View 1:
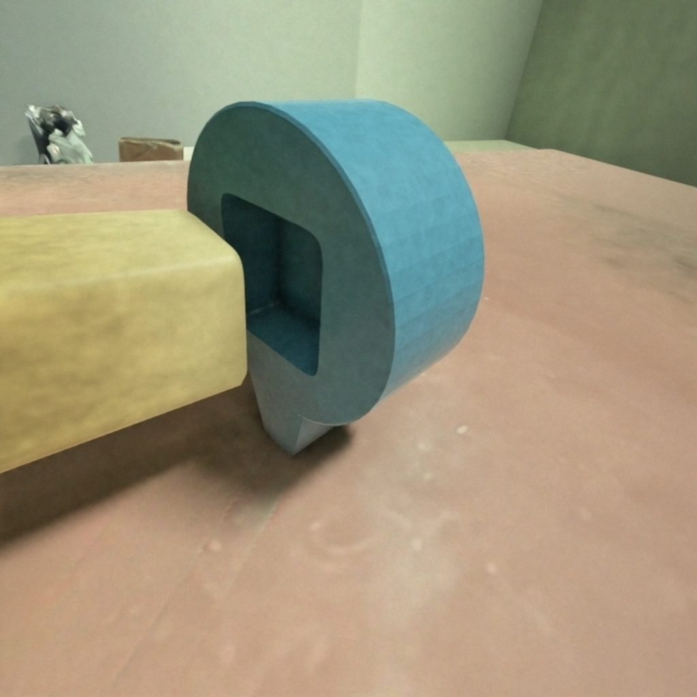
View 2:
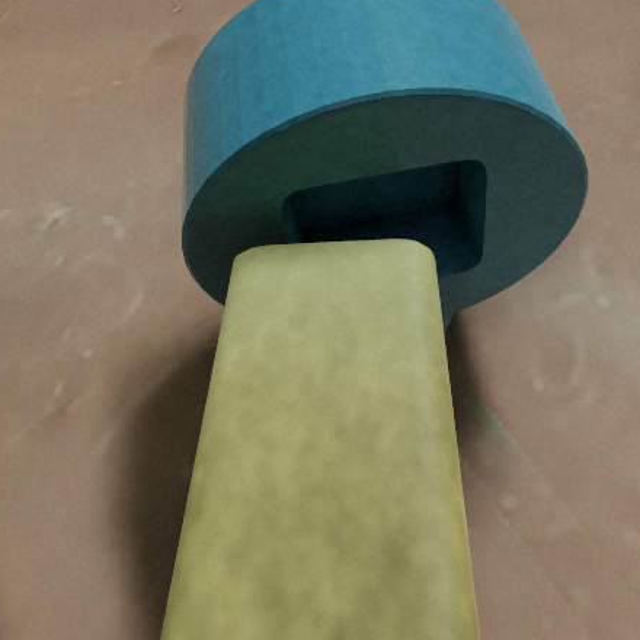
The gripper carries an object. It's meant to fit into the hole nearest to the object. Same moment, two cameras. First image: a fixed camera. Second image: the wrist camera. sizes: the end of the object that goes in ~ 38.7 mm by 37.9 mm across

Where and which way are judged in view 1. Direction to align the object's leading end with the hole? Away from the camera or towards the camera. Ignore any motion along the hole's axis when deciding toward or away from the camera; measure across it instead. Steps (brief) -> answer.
View 1: leading end at (219, 295), hole at (268, 287)
View 2: leading end at (342, 292), hole at (389, 234)
Let g be the gap along the axis, d the offset away from view 1's camera, and s the offset downward in view 1
s ≈ -2.3 mm
In view 1 it looks 12.9 mm out along the axis: 0.86 g + 0.51 d + 0.01 s = 12.9
In view 2 it looks -11.5 mm across the axis (right is positive): -0.87 d + 0.5 s = -11.5
Solving: g = 8.0 mm, d = 11.9 mm
=> towards

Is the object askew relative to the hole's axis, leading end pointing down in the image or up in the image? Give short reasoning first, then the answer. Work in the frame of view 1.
Leading end at (219, 295)
30 mm back along its center line: (90, 320)
If it were straight, that would be at (99, 337)
The difference has a component of 19.2 px up in the image
At about 4.66 px/mm, that's 19.2 / 4.66 = 4.1 mm
Its rear end leans asin(4.1 / 30) = 8° that way, so its leading end points down in the image
=> down

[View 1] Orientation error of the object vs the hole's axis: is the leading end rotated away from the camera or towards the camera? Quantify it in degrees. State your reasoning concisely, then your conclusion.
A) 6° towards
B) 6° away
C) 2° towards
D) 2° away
If it were straight, the object would be seen about 66° from end-on
It's seen about 72° from end-on
Its rear end leans 72 - 66 = 6° away from the camera, so its leading end points towards the camera
=> A
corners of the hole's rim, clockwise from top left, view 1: (218, 187), (323, 236), (318, 383), (233, 320)
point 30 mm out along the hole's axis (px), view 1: (153, 329)
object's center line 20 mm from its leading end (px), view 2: (339, 395)
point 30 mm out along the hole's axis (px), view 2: (423, 385)
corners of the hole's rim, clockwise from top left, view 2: (275, 193), (488, 154), (483, 268), (307, 302)
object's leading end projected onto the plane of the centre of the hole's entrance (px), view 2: (336, 257)
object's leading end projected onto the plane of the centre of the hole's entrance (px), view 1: (245, 286)
